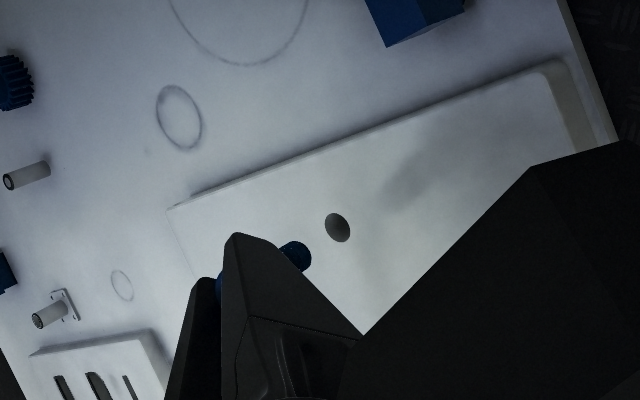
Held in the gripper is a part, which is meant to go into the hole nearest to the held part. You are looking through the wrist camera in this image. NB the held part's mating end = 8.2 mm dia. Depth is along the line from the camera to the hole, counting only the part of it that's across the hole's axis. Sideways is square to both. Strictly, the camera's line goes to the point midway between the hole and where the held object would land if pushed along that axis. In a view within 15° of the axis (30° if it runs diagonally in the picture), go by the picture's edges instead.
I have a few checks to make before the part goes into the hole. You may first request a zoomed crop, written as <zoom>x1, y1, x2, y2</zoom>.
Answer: <zoom>210, 130, 410, 330</zoom>
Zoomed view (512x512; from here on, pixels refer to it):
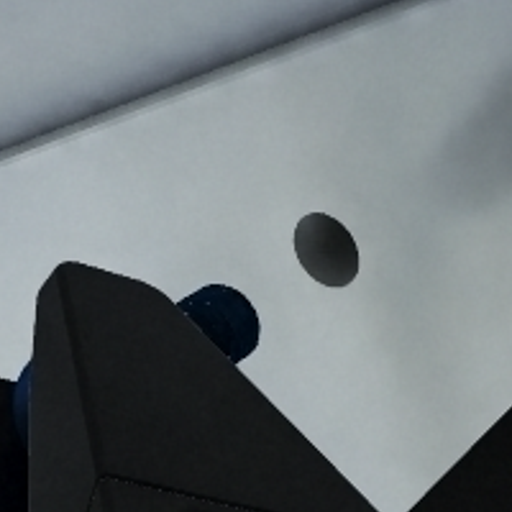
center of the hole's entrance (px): [325, 250]
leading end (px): [223, 322]
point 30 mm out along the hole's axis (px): [153, 363]
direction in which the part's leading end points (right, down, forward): [0.44, -0.23, 0.87]
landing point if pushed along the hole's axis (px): [380, 219]
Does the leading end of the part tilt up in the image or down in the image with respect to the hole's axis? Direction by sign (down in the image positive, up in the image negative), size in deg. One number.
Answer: 0.4
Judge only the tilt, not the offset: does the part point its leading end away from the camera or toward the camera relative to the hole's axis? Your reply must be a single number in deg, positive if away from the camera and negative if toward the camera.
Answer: 14.3
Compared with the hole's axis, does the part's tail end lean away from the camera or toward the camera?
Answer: toward
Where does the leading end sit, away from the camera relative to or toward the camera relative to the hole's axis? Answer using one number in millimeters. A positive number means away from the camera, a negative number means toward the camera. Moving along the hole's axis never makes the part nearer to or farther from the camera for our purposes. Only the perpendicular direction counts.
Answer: -9.8
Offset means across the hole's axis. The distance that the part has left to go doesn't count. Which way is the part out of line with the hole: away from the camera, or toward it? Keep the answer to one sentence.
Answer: It is out of line toward the camera.
